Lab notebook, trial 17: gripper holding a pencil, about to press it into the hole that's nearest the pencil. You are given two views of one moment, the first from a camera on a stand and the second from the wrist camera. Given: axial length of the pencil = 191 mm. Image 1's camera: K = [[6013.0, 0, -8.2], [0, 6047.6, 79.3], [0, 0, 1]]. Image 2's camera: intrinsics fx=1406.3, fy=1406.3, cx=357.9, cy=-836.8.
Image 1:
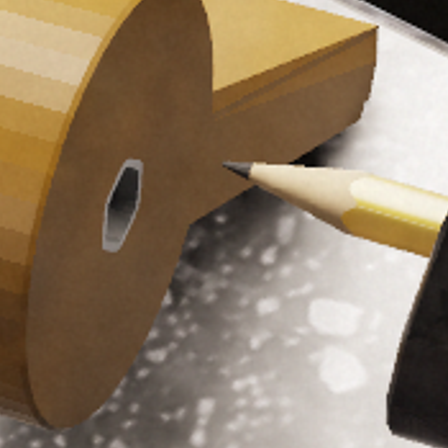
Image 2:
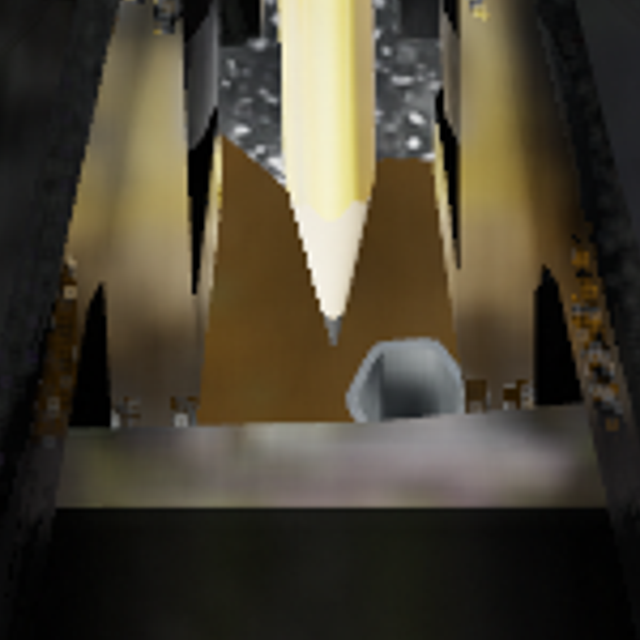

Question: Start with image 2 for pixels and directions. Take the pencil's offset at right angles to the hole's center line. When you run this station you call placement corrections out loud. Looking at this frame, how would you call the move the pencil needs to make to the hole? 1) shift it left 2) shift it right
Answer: 2
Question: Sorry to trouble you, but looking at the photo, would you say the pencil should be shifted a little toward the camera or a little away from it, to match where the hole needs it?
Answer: away
